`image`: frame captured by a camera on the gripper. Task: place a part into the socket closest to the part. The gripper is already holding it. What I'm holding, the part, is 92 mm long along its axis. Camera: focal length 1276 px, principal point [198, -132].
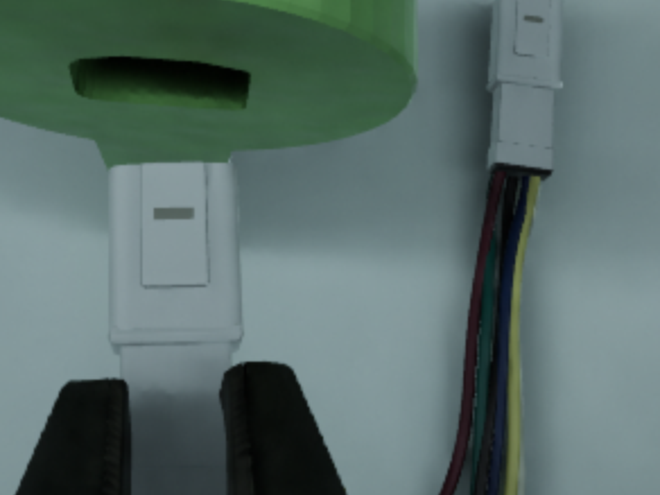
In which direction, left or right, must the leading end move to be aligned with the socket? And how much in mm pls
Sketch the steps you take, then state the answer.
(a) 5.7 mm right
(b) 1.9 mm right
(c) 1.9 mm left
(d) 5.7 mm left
Leading end at [173, 170], socket at [159, 83]
Gap along the axis ≈ 8.5 mm
Pushed straight in, it lands at [181, 75]
Its miss has a component of 21.3 px right
Scale that way ≈ 11.12 px/mm
Offset = 21.3 / 11.12 = 1.9 mm
Answer: c

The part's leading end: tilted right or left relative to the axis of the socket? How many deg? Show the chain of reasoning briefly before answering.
Leading end at [173, 170]
20 mm back along its center line: [167, 424]
If it were straight, that would be at [152, 423]
The difference has a component of 15.2 px right
At about 12.69 px/mm, that's 15.2 / 12.69 = 1.2 mm
Its tail end leans asin(1.2 / 20) = 3° that way, so its leading end points left
Answer: 3 degrees left
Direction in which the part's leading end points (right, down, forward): [0.02, -0.89, 0.45]
